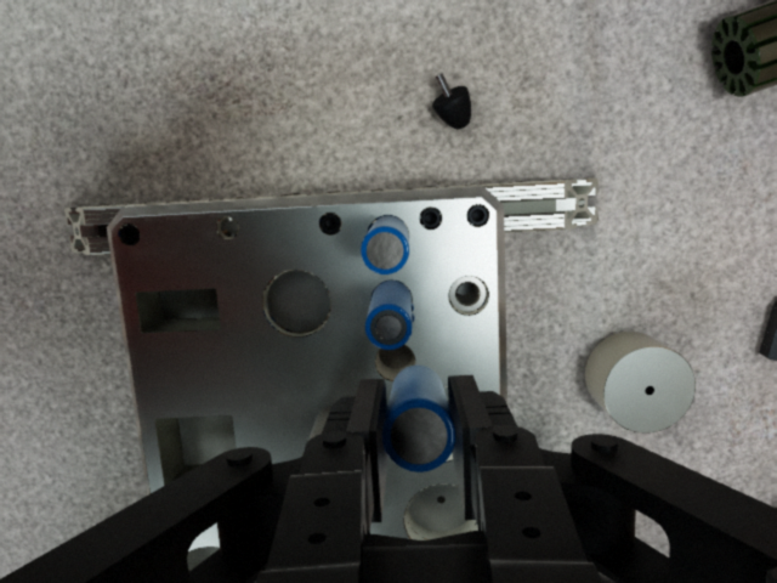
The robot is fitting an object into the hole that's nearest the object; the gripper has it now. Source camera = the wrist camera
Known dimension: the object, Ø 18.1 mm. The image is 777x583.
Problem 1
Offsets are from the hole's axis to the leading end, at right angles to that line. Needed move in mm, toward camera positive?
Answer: -11.4 mm

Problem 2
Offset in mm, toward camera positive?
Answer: 11.4 mm

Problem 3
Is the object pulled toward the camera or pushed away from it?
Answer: pulled

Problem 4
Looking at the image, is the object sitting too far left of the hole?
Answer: No

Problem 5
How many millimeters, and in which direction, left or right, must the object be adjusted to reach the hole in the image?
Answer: 8.9 mm, left

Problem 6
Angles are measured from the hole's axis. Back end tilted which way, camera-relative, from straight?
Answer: Toward the camera.
